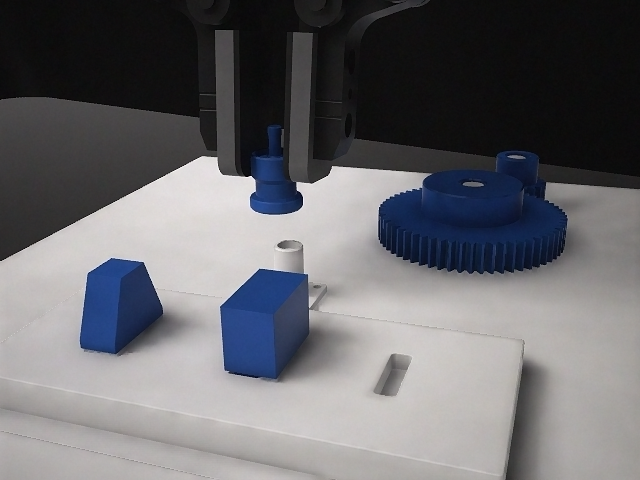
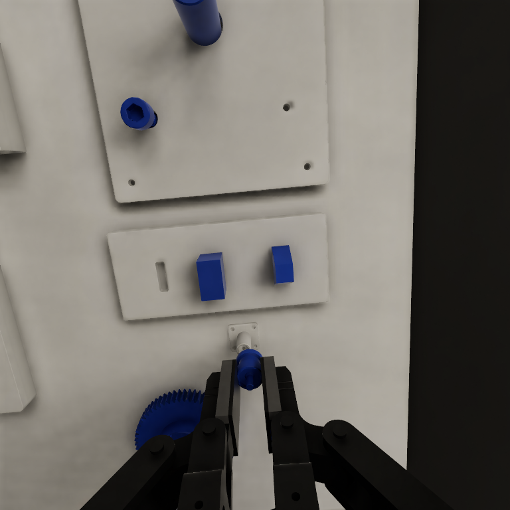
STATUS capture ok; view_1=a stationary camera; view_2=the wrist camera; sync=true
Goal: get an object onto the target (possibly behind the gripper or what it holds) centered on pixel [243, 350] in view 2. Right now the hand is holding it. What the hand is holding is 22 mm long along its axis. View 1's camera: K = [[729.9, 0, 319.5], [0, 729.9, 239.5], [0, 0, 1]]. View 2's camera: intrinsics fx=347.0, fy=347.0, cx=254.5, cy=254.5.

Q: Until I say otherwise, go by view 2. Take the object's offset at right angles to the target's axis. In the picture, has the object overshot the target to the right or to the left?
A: It has overshot to the right.
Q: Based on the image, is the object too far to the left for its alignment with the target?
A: No
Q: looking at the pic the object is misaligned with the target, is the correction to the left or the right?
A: to the left
